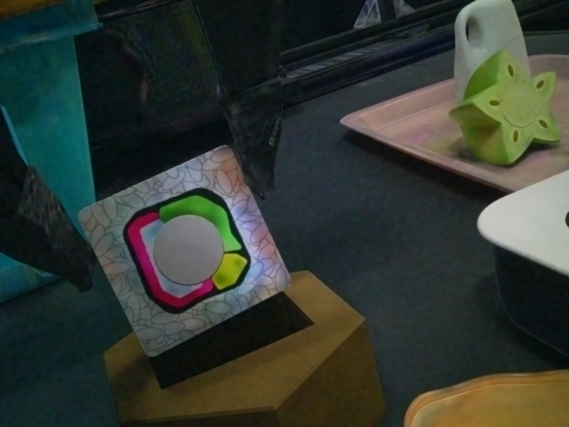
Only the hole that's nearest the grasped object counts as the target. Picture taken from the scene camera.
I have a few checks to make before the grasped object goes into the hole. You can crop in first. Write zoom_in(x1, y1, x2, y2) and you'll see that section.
zoom_in(30, 100, 330, 400)
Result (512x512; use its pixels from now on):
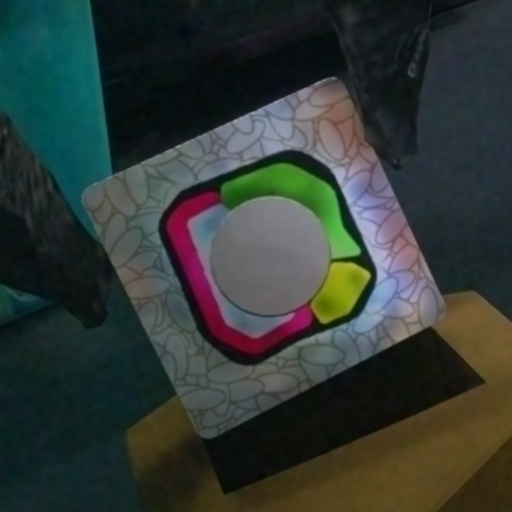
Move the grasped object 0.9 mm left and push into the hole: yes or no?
No. That move goes the wrong way. Tilt the grasped object's rear end 8 degrees right and 14 degrees to the near side, pivoting on its leading end. Move the grasped object 0.9 mm right. Then slide it straight in.
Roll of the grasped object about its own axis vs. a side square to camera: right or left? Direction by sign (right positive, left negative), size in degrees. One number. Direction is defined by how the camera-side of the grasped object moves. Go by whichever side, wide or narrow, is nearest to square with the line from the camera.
+3
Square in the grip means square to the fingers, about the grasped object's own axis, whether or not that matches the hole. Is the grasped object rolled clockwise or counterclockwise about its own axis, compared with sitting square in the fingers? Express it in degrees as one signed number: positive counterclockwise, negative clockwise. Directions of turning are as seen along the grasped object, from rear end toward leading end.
+11
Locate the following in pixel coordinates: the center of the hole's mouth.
(336,402)
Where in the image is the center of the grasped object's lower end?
(318,365)
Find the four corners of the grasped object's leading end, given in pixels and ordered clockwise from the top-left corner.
(195,410), (415,298), (450,316), (202,444)
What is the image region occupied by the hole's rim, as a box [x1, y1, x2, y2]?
[194, 323, 487, 496]
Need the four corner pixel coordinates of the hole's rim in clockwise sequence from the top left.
(194,419), (428,323), (487,383), (224,496)
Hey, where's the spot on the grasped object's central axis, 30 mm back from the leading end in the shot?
(226,174)
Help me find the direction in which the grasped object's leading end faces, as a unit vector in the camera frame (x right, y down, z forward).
[0.41, 0.90, 0.13]
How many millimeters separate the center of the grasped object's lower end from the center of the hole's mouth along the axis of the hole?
6.4 mm
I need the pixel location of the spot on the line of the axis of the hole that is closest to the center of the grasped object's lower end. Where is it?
(324,363)
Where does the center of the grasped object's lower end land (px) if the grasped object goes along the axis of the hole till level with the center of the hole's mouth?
(330,403)
